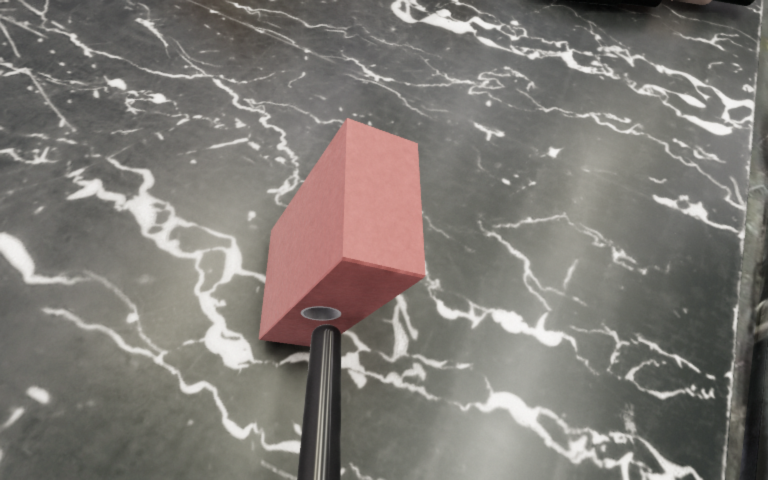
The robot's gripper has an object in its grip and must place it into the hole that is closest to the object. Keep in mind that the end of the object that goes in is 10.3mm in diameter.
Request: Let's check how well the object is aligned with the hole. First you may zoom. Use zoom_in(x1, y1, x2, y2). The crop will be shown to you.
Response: zoom_in(250, 240, 470, 460)
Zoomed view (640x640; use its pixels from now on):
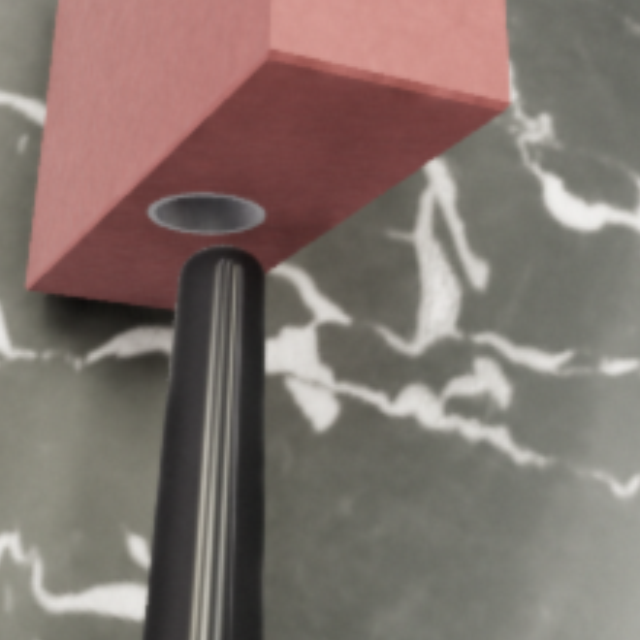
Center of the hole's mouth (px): (206, 214)
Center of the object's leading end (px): (223, 250)
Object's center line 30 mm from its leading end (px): (209, 548)
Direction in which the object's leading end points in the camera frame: [-0.03, -0.81, 0.59]
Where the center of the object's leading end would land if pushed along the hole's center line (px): (225, 207)
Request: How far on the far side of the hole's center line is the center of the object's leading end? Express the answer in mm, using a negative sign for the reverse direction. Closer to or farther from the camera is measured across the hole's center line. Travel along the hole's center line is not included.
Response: -2.3
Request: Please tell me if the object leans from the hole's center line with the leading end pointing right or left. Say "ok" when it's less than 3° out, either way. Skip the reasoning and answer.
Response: ok
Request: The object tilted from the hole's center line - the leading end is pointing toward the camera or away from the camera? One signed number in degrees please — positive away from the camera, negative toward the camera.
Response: 7
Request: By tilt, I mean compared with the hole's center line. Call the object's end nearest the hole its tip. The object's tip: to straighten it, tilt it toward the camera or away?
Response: Toward, by 7°.
